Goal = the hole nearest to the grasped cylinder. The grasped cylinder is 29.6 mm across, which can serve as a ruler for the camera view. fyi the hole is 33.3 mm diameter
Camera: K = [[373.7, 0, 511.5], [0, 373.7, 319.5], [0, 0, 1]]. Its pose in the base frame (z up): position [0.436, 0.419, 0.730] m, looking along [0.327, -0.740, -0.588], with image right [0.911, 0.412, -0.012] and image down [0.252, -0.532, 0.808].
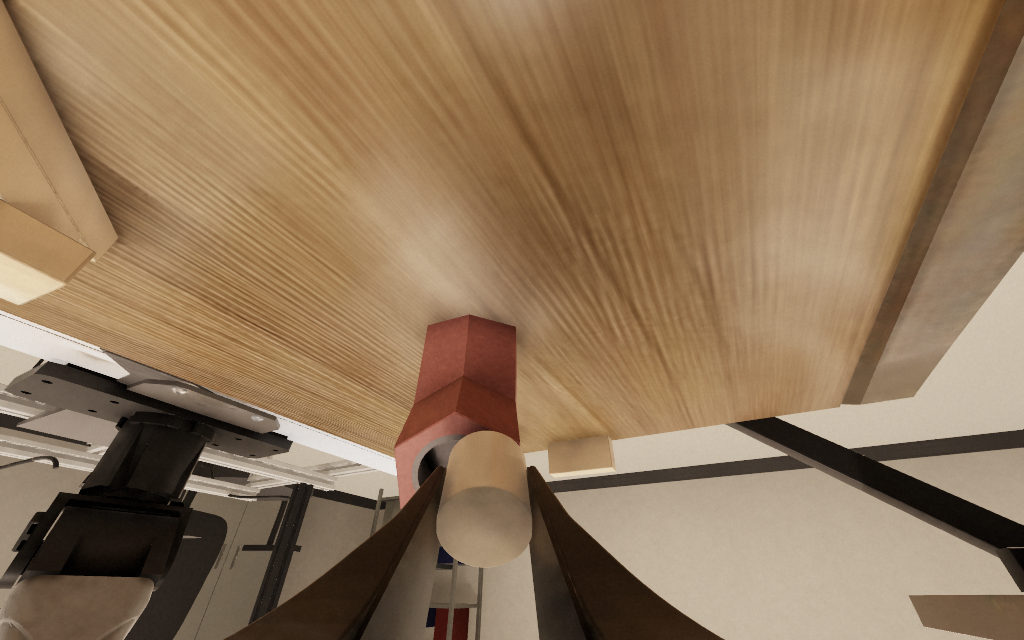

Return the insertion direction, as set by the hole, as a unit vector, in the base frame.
[0.22, -0.61, -0.76]

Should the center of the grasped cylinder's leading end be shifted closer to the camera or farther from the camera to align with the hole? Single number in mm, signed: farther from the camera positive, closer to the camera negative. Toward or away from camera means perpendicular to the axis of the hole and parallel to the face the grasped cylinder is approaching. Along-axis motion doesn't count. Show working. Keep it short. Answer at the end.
Leading end at (487, 464), hole at (459, 476)
Gap along the axis ≈ 7.2 mm
Pushed straight in, it lands at (487, 453)
Its miss has a component of 25.1 px closer to the camera
Scale that way ≈ 2.21 px/mm
Offset = 25.1 / 2.21 = 11.4 mm
Final answer: 11.4

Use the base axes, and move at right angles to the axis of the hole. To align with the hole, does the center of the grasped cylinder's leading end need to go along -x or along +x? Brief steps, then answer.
Move right ≈ -10.4 mm, along [0.95, 0.31, 0.02]
Move farther from the camera ≈ 11.3 mm, along [0.22, -0.73, 0.64]
x: -10.4 × 0.95 + 11.3 × 0.22 = -7.4 mm
Final answer: -x

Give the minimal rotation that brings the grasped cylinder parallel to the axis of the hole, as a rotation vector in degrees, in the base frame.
[-1, 0, 0]

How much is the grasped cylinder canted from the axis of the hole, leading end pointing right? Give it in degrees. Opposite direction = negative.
0

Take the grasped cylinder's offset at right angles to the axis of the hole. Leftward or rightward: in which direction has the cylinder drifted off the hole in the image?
Rightward

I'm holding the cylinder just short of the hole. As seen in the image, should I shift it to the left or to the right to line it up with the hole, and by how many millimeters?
To the left, 10.4 mm
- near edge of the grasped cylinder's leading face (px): (491, 429)
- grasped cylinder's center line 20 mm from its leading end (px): (485, 503)
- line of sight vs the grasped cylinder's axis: 35°
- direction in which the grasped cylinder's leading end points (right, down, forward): [-0.03, -0.25, 0.97]
